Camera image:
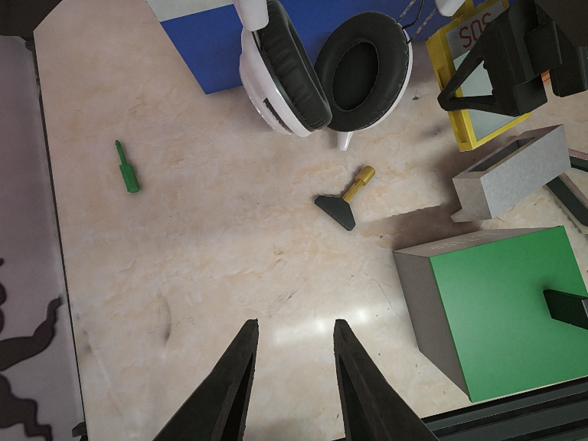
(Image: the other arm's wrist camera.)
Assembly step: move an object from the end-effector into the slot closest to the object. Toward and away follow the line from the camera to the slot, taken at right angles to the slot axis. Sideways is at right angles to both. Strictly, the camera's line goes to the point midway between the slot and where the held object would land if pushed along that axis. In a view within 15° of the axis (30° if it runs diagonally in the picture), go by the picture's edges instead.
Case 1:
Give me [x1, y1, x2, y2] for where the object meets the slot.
[308, 0, 588, 280]
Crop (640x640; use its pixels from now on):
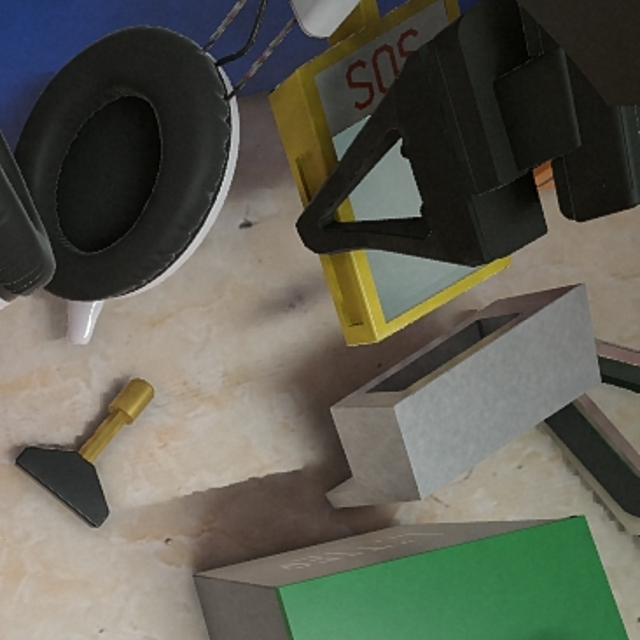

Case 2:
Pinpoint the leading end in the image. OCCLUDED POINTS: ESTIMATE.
(426, 307)

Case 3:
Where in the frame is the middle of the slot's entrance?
(441, 353)

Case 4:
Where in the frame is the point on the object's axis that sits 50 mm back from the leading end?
(399, 203)

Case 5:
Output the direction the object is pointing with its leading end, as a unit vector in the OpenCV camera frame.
[0.50, 0.83, 0.24]

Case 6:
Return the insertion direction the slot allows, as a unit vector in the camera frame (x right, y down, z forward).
[0.51, 0.82, 0.25]

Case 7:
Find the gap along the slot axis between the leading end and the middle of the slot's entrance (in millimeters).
23.3 mm

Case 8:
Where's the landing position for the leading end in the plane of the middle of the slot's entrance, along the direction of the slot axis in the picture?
(437, 351)

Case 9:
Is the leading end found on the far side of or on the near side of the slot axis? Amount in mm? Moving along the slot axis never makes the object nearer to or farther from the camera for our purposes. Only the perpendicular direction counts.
Unclear from this view: somewhere between 1.0 mm to the far side and 12.0 mm to the far side. I'd look again from closer, or from another side.

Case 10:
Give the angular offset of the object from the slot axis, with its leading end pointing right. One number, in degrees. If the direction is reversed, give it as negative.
0

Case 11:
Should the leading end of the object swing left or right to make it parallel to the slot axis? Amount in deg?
0°

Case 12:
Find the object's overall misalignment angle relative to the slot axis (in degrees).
1°
